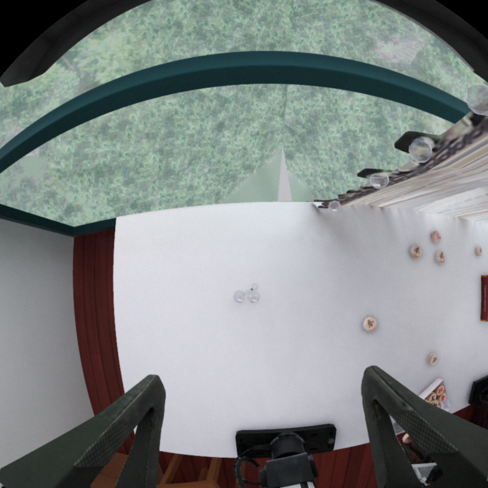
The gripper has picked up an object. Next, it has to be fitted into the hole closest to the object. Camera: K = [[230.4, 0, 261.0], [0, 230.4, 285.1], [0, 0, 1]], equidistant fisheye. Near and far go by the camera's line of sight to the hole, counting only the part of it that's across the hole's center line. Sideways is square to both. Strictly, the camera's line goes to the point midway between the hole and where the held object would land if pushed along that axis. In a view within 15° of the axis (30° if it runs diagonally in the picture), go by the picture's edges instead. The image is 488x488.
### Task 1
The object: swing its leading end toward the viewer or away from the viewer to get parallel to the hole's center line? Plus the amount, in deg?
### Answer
Unclear from this view: somewhere between 13 degrees toward and 16 degrees away. I'd look again from closer, or from another side.
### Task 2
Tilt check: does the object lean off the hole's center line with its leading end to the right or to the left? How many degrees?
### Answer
Hard to tell from this view: somewhere between 18 degrees left and 11 degrees right. I'd look again from closer, or from another side.
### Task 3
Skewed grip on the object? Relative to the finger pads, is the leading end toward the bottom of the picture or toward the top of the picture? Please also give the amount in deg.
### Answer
Can't tell exactly from this view: somewhere between 47 degrees up and 7 degrees down. I'd look again from closer, or from another side.
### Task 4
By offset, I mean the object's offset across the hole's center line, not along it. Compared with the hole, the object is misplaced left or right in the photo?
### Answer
Left
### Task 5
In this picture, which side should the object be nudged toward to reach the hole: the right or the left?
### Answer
It should be nudged toward the right.
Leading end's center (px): x=407, y=436
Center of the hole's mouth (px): x=399, y=425
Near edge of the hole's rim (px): x=397, y=422
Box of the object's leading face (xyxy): [402, 431, 412, 441]
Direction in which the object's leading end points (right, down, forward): [0.02, -0.11, 0.99]
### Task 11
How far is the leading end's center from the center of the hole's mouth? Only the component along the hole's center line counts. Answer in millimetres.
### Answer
Can't tell exactly at this size: roughly 15 to 72 mm. A closer look would help.
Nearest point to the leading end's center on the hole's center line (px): x=409, y=435
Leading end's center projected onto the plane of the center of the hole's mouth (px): x=397, y=426
